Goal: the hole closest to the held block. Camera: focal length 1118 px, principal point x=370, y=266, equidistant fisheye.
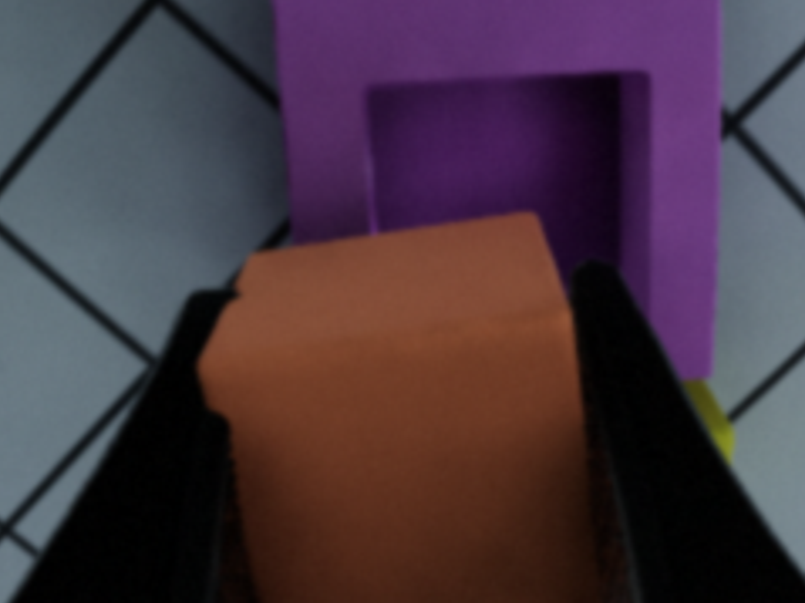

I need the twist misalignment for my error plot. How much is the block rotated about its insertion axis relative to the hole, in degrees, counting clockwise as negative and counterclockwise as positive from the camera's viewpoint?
6°

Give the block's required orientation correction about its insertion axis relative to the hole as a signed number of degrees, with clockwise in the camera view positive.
6°

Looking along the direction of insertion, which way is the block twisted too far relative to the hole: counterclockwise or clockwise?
counterclockwise

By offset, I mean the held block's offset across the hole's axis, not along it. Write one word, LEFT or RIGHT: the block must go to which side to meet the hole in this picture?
RIGHT

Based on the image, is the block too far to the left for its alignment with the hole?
Yes

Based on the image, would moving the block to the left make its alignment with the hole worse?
Yes

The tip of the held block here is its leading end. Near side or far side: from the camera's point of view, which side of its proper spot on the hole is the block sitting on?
Far side

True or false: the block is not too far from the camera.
False
